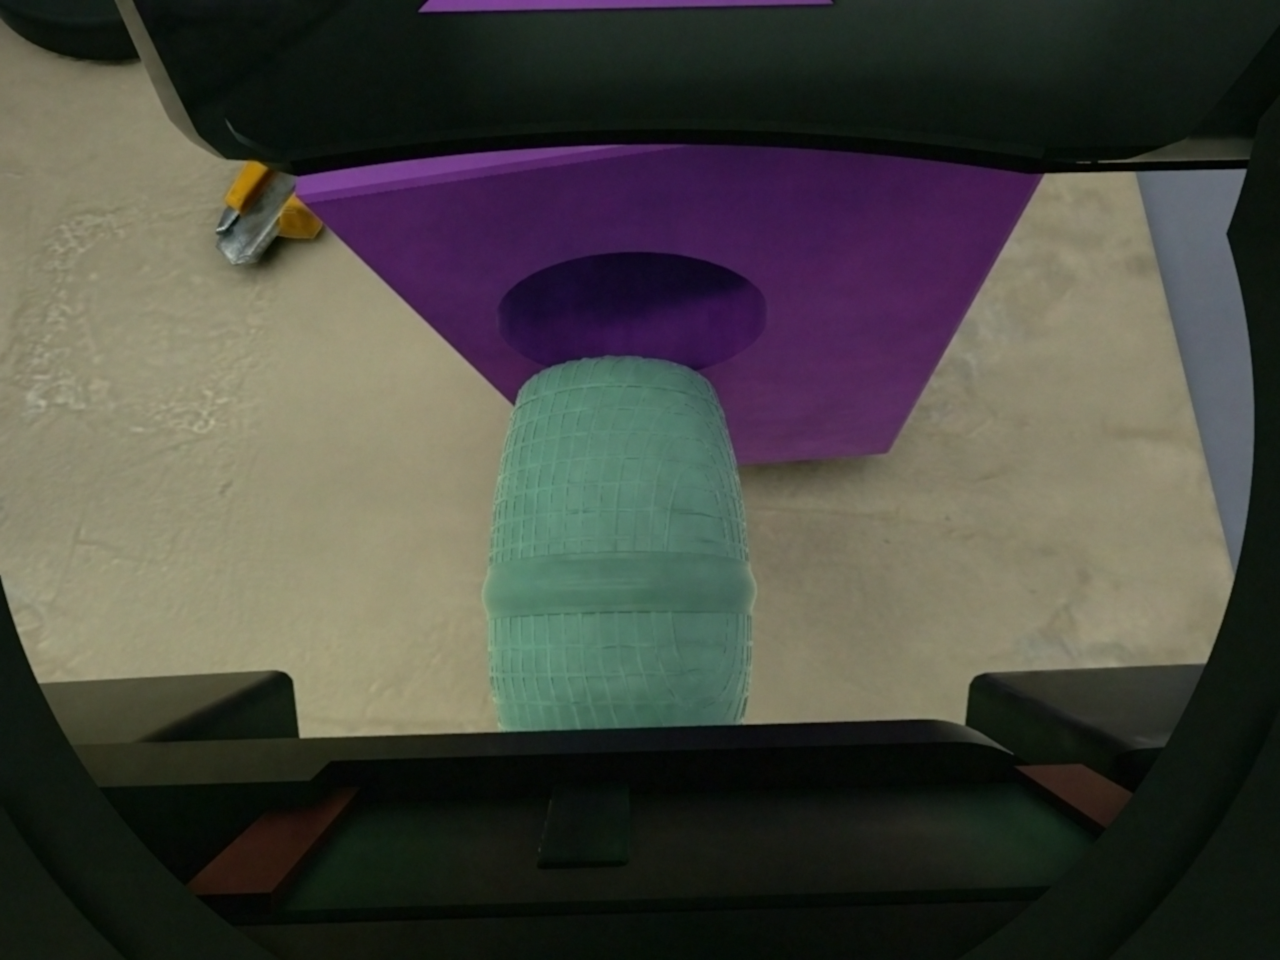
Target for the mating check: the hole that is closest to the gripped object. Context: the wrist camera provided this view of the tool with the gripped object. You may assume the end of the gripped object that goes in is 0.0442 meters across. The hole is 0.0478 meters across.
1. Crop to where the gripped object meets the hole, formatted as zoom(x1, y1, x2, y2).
zoom(270, 180, 920, 830)
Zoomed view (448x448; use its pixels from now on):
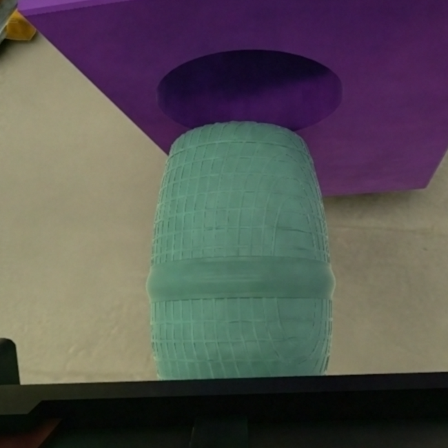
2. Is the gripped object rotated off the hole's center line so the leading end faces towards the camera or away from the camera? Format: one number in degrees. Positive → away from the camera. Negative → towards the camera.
-1
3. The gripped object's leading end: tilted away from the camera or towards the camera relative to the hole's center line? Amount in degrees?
1° towards
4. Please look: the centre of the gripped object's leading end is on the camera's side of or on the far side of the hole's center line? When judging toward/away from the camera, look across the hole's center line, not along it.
Far side
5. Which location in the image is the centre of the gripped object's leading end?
(239, 142)
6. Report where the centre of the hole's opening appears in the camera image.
(249, 101)
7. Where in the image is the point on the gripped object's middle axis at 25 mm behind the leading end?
(240, 234)
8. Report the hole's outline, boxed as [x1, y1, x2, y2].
[155, 49, 343, 137]
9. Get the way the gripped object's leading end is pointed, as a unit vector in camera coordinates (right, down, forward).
[-0.02, -0.97, 0.24]
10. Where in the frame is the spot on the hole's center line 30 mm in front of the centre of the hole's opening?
(252, 214)
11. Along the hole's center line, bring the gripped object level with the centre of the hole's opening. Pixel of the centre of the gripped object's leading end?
(238, 112)
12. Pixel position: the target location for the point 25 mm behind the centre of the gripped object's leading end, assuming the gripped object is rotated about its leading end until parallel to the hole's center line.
(241, 234)
